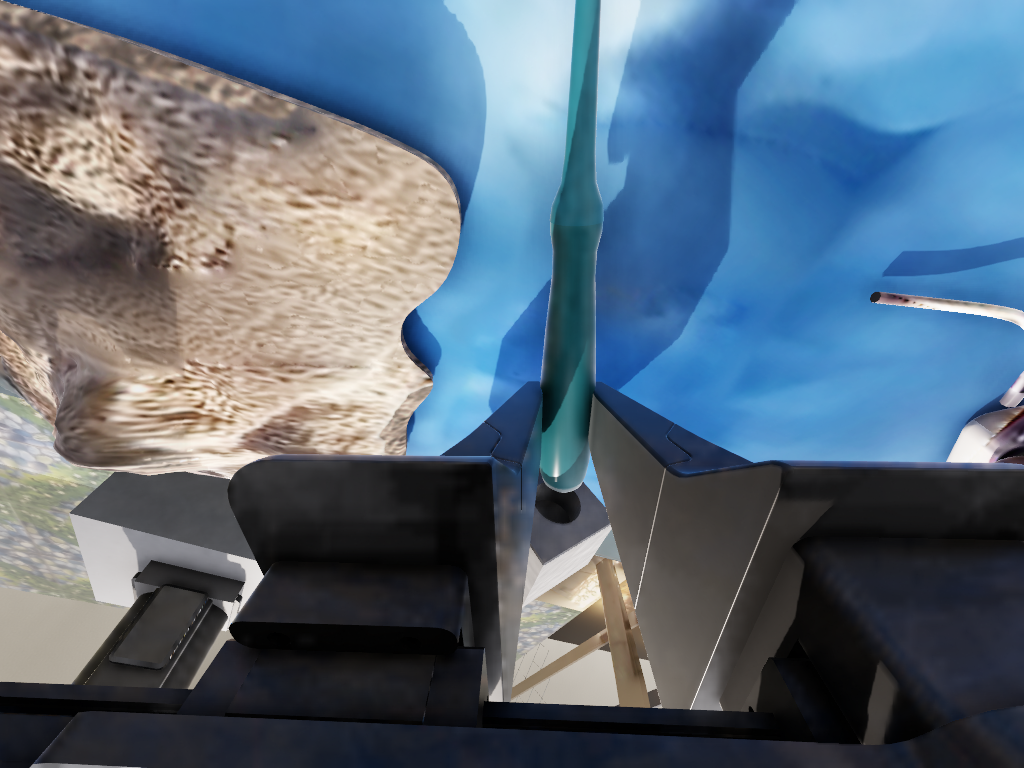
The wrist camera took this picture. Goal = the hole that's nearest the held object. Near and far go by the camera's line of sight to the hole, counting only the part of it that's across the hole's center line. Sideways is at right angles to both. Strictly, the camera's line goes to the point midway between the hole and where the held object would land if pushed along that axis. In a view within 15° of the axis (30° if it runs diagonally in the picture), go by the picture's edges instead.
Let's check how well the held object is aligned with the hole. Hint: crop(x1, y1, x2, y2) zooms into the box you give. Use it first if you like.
crop(490, 360, 700, 570)
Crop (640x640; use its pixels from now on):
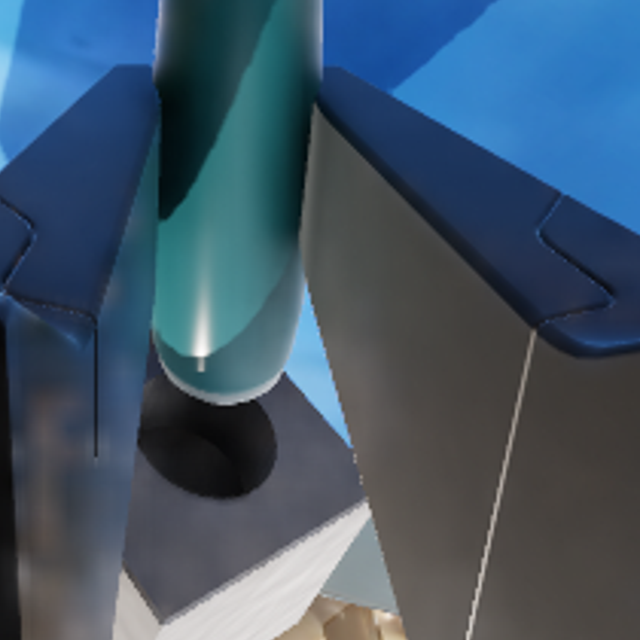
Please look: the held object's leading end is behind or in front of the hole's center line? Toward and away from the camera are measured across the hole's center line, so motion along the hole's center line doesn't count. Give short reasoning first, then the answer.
Leading end at (220, 364), hole at (204, 430)
Gap along the axis ≈ 12.5 mm
Pushed straight in, it lands at (190, 430)
Its miss has a component of 6.9 px toward the viewer
Scale that way ≈ 6.87 px/mm
Offset = 6.9 / 6.87 = 1.0 mm
Final answer: in front
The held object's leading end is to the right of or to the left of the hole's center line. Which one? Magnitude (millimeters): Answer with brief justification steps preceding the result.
Leading end at (220, 364), hole at (204, 430)
Gap along the axis ≈ 12.5 mm
Pushed straight in, it lands at (190, 430)
Its miss has a component of 12.4 px to the left
Scale that way ≈ 8.81 px/mm
Offset = 12.4 / 8.81 = 1.4 mm
Final answer: 1.4 mm left
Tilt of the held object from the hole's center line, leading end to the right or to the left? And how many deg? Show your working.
Leading end at (220, 364)
30 mm back along its center line: (232, 152)
If it were straight, that would be at (310, 167)
The difference has a component of 77.0 px to the left
At about 10.8 px/mm, that's 77.0 / 10.8 = 7.1 mm
Its tail end leans asin(7.1 / 30) = 14° that way, so its leading end points to the right
Final answer: 14° right
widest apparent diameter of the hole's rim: 154 px
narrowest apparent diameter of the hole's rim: 119 px
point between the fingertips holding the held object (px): (207, 116)
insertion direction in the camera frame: [-0.20, 0.77, 0.60]
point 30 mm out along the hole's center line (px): (285, 257)
